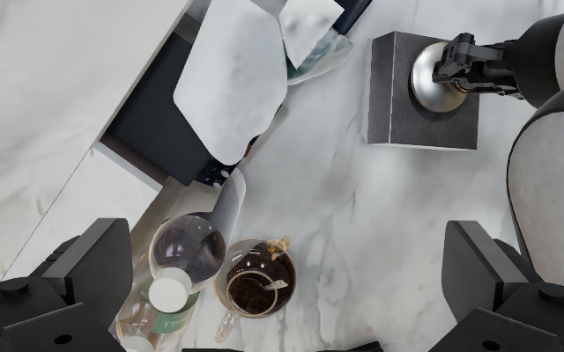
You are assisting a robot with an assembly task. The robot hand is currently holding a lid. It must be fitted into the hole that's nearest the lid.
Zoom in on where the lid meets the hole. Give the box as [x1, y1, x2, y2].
[360, 0, 510, 150]
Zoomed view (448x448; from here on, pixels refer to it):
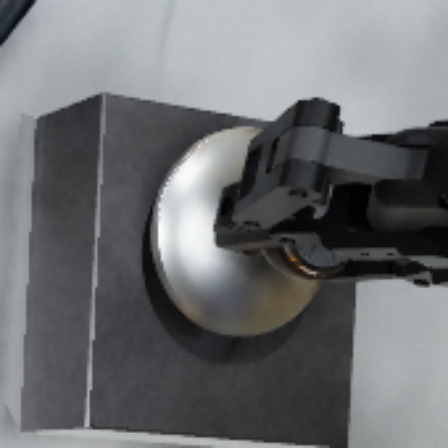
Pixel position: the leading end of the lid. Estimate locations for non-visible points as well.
(241, 233)
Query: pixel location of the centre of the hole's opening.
(230, 259)
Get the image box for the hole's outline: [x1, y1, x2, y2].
[141, 152, 314, 366]
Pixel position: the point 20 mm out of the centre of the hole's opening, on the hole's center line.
(267, 252)
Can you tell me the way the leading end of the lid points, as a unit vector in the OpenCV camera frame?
[-0.30, -0.11, 0.95]
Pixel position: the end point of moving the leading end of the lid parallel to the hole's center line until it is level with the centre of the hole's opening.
(224, 236)
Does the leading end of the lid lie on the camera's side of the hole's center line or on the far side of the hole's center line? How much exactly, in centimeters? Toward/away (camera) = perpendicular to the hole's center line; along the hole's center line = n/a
camera's side, 0.08 cm
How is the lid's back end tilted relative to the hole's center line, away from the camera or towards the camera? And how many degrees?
towards, 6°
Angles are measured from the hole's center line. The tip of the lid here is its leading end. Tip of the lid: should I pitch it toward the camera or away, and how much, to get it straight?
Toward, 6°
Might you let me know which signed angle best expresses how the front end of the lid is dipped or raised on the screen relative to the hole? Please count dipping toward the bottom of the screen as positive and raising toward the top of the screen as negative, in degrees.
-3°
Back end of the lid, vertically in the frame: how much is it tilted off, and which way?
3°, down
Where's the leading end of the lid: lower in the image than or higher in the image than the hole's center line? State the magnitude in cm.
higher, 0.85 cm
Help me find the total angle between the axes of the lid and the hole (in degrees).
7°
